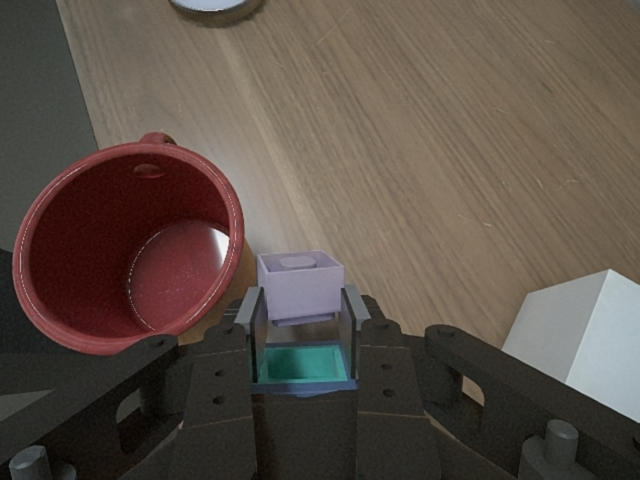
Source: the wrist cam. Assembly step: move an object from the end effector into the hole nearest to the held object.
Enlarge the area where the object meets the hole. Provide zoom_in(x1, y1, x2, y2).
zoom_in(200, 210, 400, 410)
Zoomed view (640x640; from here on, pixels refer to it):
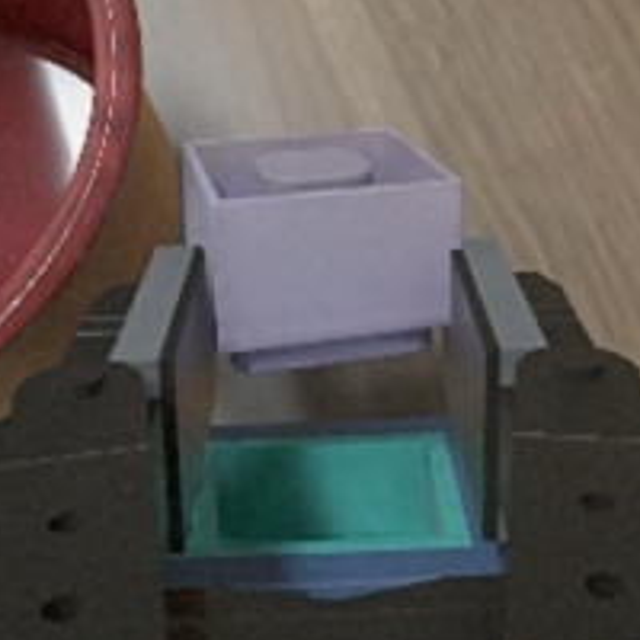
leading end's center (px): (316, 325)
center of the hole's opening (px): (319, 488)
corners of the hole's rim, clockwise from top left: (215, 448), (425, 440), (445, 536), (187, 546)
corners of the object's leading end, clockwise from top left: (208, 302), (381, 281), (438, 351), (237, 379)
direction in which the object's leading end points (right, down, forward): [0.01, 0.98, 0.20]
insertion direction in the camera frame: [0.02, 1.00, 0.07]
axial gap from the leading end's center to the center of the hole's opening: 0.023 m
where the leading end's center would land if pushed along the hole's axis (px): (321, 487)
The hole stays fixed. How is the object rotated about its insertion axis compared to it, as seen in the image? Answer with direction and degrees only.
counterclockwise 14 degrees
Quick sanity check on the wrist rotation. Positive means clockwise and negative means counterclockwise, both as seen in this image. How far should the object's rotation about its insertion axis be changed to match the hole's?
14°
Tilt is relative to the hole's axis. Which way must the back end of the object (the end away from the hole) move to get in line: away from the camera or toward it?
Away from the camera
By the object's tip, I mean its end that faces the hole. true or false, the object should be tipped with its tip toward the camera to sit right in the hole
true
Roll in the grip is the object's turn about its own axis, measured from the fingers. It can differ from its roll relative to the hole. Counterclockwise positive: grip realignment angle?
-13°
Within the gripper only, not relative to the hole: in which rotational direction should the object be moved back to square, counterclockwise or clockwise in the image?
Clockwise
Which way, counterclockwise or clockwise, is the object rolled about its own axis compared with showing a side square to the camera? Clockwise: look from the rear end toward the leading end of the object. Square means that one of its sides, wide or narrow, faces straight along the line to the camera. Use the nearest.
counterclockwise
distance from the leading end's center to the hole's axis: 0.000 m
